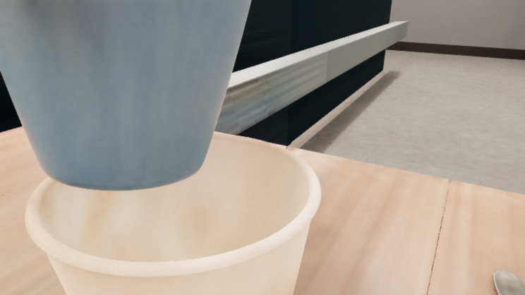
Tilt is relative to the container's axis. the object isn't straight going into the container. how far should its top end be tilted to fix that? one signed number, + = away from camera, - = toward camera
-3.1°
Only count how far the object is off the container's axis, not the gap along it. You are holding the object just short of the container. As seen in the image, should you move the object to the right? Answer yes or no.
Yes
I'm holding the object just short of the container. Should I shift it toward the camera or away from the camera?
I should shift it toward the camera.
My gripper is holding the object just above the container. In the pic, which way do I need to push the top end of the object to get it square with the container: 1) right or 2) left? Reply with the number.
2
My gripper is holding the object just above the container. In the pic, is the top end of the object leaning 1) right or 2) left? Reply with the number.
1
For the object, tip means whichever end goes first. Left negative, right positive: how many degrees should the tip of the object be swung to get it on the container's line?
5.9°
